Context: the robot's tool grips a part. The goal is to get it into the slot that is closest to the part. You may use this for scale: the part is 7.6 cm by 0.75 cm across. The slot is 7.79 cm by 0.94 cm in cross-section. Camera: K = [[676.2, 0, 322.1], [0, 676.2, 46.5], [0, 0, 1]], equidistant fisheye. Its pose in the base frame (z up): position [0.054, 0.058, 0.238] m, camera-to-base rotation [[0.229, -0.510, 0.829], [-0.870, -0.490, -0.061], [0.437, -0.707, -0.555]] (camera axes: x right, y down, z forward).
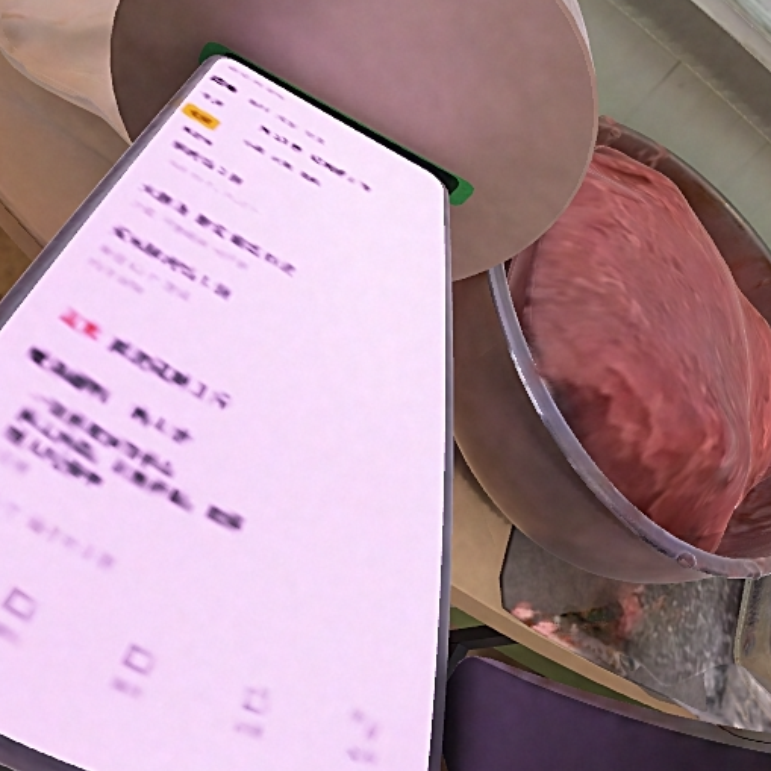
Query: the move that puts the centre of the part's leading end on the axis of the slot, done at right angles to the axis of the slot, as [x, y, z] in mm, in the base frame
[0.0, -3.0, -1.0]
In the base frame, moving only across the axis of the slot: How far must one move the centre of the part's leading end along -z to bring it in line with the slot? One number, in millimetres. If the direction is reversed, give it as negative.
1
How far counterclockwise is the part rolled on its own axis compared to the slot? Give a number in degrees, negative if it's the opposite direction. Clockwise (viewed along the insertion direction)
0
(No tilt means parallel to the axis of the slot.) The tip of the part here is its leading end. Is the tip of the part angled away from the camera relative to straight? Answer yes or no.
yes
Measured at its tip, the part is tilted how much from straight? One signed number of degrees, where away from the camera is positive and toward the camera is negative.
+13°
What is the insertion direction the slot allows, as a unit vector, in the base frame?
[1.00, 0.00, 0.00]
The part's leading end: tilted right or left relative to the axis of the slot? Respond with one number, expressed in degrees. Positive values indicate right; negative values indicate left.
-1
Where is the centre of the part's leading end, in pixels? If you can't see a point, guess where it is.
(329, 124)
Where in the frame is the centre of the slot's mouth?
(338, 127)
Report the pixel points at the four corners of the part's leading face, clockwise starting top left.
(226, 51), (440, 175), (427, 192), (216, 71)
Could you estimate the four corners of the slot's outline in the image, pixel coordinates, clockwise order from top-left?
(223, 47), (463, 181), (445, 199), (211, 71)
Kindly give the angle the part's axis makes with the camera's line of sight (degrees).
27
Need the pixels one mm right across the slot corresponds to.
3.6
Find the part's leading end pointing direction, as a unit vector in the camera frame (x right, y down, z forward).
[0.14, -0.32, 0.94]
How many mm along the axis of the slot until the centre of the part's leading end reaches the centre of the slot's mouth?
2 mm
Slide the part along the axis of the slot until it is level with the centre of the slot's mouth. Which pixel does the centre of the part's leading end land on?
(331, 120)
